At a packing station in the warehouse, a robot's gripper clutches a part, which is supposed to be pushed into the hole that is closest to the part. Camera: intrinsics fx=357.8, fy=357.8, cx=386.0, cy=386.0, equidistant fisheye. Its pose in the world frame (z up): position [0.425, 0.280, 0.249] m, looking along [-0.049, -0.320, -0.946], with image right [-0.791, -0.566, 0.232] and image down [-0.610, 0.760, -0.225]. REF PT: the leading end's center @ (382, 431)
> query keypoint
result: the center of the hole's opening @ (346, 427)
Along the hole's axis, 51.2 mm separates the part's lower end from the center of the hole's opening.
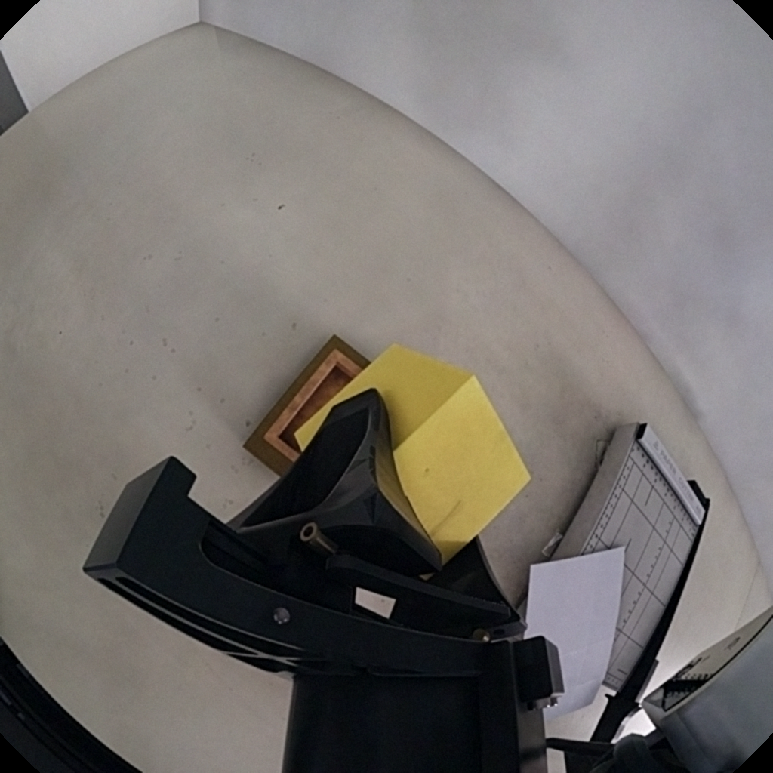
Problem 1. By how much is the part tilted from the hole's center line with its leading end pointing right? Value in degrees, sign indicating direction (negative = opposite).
-12

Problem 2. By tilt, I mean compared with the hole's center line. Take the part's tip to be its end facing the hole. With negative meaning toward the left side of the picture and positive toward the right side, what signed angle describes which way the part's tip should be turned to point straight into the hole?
+12°

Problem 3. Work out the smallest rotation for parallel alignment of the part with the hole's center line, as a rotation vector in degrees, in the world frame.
[16, 26, 0]

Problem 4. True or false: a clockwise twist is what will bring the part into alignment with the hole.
False

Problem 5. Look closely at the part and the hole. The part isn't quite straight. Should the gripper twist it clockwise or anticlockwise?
anticlockwise

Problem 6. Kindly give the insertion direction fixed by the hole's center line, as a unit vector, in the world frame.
[0.00, 0.00, -1.00]

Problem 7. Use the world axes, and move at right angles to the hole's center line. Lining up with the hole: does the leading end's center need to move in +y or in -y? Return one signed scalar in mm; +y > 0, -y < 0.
0.4

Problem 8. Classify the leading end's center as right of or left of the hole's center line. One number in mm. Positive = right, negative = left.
10.9

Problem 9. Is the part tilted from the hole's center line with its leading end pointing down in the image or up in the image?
up

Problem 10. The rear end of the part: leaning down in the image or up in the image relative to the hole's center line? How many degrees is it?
down, 28°

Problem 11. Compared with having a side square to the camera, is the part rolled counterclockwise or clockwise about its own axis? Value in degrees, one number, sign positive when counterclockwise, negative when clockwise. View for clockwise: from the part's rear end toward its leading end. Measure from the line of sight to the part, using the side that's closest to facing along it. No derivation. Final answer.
-4

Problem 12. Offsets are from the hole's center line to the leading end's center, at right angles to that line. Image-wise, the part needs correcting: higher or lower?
Higher
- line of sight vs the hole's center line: 10°
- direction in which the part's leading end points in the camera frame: [-0.40, -0.27, 0.88]
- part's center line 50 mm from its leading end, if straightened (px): (414, 415)
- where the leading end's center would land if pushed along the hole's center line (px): (363, 440)
